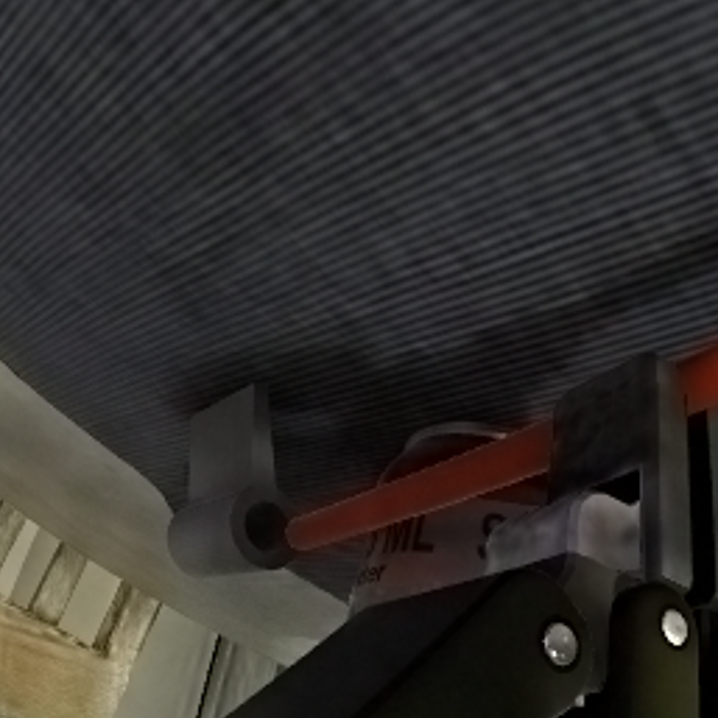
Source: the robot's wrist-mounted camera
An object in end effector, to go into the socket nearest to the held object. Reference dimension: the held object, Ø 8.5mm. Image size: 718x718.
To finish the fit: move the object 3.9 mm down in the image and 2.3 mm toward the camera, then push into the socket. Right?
Not yet. That move goes the wrong way. Swing the object's tail end 2.9 degrees down in the image and 2.8 degrees away from the camera, pivoting on its leading end. Move the object 3.9 mm up in the image and 2.3 mm toward the camera. Then guide it straight in.
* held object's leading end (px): (299, 534)
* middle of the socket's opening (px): (267, 526)
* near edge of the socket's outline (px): (245, 531)
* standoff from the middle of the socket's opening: 11.2 mm
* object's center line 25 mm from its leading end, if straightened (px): (355, 522)
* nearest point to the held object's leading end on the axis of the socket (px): (288, 521)
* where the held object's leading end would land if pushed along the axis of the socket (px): (278, 539)
